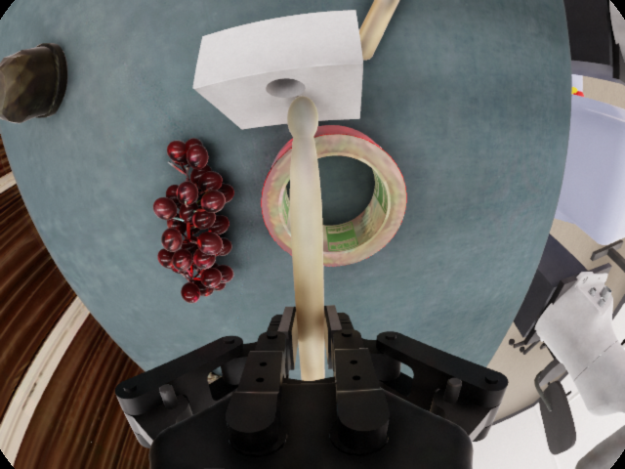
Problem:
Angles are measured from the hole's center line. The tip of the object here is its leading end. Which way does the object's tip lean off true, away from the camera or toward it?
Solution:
Toward
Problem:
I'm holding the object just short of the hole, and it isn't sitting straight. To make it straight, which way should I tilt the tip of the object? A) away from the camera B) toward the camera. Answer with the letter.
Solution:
A
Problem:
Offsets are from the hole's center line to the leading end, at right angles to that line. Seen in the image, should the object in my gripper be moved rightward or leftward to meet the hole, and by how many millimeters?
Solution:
Leftward, 7.7 mm
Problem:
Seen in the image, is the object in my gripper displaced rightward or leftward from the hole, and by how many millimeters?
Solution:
Rightward, 7.7 mm
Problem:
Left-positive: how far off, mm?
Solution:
-7.7 mm
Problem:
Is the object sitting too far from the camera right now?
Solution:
Yes
